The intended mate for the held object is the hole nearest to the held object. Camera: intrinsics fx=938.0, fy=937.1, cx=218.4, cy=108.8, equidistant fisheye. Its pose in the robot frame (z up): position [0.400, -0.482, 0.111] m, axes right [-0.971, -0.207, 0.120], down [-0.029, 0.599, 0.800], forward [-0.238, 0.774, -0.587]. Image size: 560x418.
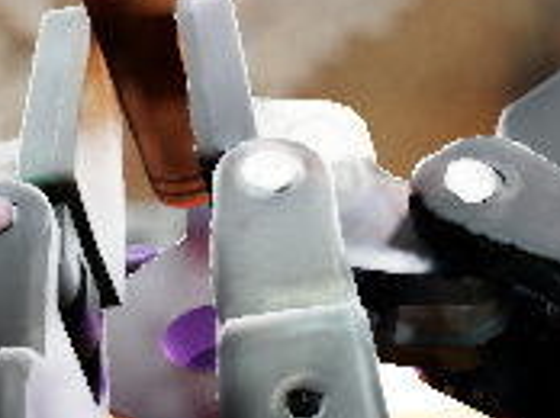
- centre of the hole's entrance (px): (212, 335)
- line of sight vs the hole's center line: 23°
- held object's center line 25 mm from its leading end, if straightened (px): (164, 112)
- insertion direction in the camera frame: [0.13, 0.57, 0.81]
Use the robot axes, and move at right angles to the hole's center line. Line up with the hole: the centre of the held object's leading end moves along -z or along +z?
+z
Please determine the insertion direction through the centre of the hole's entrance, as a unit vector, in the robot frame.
[-0.34, 0.94, 0.00]
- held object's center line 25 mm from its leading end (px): (167, 120)
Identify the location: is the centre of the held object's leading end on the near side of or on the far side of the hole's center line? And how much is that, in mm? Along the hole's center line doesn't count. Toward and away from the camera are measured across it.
26 mm to the far side
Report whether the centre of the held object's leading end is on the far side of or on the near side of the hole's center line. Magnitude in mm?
26 mm to the far side
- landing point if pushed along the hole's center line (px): (194, 206)
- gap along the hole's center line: 5 mm
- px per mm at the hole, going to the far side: 5.3
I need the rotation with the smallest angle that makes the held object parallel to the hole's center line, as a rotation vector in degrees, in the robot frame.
[3, 1, 1]
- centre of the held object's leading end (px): (189, 191)
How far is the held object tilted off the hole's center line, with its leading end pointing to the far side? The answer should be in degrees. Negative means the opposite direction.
4
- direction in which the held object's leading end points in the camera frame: [0.11, 0.53, 0.84]
